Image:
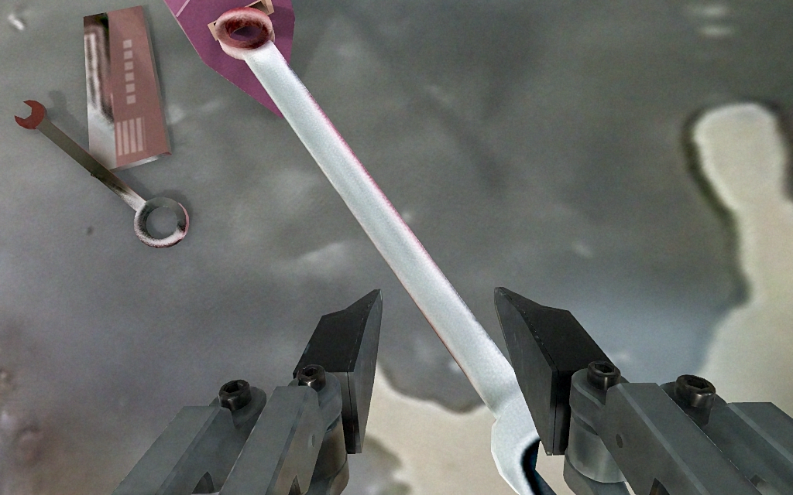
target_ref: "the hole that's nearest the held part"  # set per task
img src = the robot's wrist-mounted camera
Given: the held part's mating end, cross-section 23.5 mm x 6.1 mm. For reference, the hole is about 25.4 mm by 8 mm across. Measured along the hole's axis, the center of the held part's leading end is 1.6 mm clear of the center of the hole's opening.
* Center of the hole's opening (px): (242, 18)
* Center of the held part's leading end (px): (232, 15)
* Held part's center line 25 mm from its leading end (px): (260, 53)
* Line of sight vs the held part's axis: 40.3°
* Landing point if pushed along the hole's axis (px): (231, 13)
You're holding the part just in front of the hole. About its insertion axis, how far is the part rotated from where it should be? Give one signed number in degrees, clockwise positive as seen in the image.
+4.8°
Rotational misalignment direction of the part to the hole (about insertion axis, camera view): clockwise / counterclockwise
clockwise
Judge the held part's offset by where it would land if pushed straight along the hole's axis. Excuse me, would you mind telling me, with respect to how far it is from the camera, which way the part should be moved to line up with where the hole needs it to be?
Farther from the camera
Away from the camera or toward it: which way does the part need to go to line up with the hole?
away
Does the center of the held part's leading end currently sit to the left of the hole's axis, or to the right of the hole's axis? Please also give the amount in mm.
2.8 mm left
